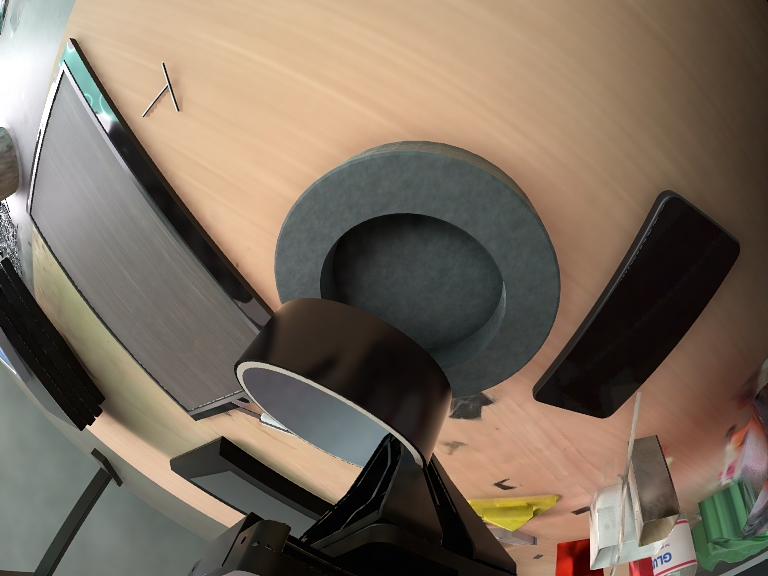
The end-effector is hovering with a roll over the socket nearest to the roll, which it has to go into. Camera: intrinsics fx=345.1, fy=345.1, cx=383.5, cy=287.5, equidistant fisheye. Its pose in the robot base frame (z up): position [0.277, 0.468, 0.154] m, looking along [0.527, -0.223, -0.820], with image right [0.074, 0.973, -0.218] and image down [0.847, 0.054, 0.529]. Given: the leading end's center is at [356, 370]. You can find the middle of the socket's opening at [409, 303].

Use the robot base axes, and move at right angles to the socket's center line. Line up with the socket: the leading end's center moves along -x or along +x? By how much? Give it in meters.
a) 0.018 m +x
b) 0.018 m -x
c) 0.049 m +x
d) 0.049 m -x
b

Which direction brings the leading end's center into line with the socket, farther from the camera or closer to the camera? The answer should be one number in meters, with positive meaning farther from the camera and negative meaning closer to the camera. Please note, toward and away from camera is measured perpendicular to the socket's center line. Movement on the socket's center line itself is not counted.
-0.023

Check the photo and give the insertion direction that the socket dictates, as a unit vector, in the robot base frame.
[0.00, 0.00, -1.00]

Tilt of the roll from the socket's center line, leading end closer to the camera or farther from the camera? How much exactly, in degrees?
closer, 14 degrees

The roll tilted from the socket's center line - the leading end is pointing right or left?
right

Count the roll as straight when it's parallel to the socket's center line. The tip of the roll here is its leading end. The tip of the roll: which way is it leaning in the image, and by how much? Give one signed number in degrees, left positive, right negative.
-8°

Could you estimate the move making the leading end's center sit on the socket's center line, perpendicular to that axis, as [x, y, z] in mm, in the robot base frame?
[-17.7, 19.3, 0.0]
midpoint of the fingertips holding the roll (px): [402, 442]
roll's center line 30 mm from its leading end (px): [323, 428]
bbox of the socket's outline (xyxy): [320, 213, 505, 371]
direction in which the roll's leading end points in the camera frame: [0.39, -0.66, 0.65]
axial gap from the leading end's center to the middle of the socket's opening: 0.027 m
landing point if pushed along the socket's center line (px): [371, 331]
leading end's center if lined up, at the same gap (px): [398, 343]
